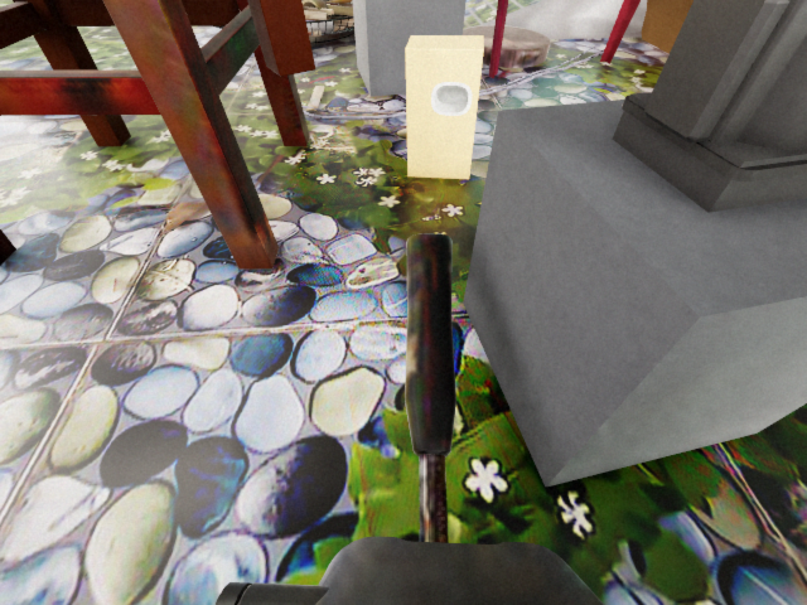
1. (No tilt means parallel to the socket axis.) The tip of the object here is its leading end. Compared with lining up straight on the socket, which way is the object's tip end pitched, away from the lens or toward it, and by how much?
Toward the lens, 13°
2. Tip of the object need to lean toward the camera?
No
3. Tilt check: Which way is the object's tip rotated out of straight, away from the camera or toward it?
The tip is rotated 13° toward the camera.
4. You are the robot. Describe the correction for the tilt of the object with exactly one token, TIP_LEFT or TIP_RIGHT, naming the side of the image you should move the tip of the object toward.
TIP_RIGHT
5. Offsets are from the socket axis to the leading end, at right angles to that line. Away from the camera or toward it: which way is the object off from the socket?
away
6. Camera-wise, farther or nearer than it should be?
Farther
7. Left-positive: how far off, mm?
2.4 mm
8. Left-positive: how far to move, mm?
-2.4 mm
